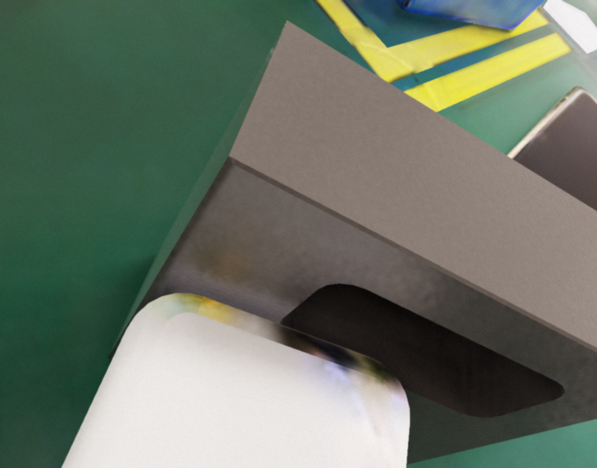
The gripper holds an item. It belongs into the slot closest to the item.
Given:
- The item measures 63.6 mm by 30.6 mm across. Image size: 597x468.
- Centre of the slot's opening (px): (420, 360)
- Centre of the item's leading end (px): (274, 343)
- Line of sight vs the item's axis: 65 degrees
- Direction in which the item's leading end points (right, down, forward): [0.20, -0.77, 0.61]
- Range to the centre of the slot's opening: 12.9 cm
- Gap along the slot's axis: 2.6 mm
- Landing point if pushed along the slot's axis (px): (277, 333)
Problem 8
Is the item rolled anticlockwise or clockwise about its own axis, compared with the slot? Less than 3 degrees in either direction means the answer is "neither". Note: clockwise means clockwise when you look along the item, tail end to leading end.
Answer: Anticlockwise
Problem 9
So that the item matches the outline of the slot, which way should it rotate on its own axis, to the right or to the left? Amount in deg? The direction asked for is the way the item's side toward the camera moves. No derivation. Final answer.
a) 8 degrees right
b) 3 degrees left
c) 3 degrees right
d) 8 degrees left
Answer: a
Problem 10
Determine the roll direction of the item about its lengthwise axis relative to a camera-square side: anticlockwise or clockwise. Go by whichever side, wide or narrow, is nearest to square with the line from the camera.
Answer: Clockwise
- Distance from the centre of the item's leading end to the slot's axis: 34.2 mm
